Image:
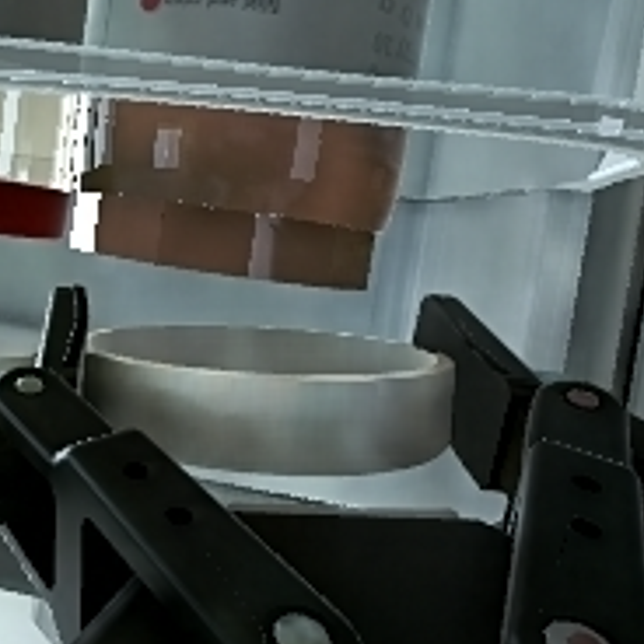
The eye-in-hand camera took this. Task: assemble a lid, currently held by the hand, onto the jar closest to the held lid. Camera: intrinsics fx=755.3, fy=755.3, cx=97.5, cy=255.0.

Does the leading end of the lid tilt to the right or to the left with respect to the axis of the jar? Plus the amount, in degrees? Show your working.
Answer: Leading end at (254, 345)
10 mm back along its center line: (252, 393)
If it were straight, that would be at (247, 393)
The difference has a component of 5.7 px to the right
At about 5.01 px/mm, that's 5.7 / 5.01 = 1.1 mm
Its tail end leans asin(1.1 / 10) = 6° that way, so its leading end points to the left
Final answer: Left, 6 degrees
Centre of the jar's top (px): (215, 266)
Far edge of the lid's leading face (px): (252, 325)
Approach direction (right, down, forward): [0.14, -0.99, -0.05]
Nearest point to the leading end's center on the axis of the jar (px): (206, 325)
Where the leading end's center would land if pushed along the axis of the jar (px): (264, 277)
